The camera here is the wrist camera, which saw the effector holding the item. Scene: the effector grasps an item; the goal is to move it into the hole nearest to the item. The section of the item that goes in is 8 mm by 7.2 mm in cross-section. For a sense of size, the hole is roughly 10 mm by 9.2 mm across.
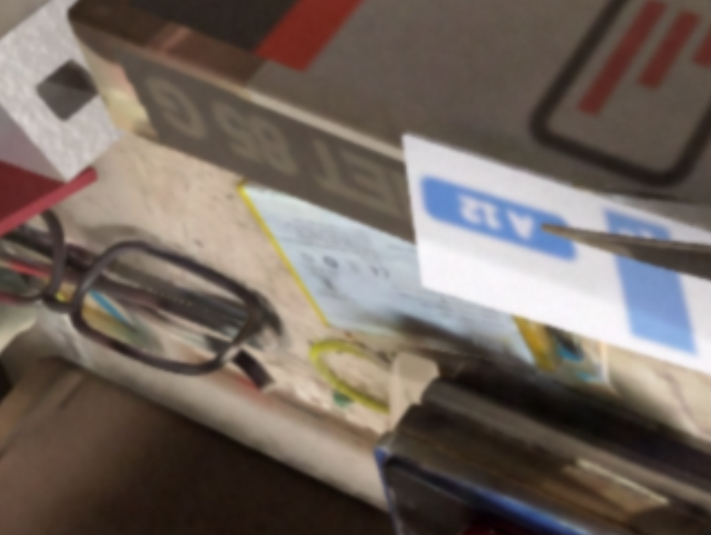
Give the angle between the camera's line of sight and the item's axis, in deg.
39°
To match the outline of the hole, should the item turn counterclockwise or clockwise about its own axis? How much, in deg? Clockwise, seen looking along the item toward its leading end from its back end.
Clockwise, 7°
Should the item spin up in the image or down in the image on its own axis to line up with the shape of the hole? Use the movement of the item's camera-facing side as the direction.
Up
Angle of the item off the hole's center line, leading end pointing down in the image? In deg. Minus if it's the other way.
1
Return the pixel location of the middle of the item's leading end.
(557, 205)
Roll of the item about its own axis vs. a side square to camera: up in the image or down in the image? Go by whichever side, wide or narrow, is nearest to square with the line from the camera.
Up
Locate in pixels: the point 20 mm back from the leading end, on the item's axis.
(657, 227)
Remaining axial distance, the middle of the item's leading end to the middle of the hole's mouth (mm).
151.1 mm
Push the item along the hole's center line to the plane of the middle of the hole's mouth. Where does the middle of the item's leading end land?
(88, 91)
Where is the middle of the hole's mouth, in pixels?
(68, 89)
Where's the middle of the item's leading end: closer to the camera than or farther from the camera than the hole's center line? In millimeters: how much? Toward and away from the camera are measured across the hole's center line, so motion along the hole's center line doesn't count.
Farther, 3.8 mm
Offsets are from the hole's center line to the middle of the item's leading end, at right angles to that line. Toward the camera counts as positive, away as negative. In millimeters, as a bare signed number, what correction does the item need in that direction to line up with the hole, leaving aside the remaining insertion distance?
3.8
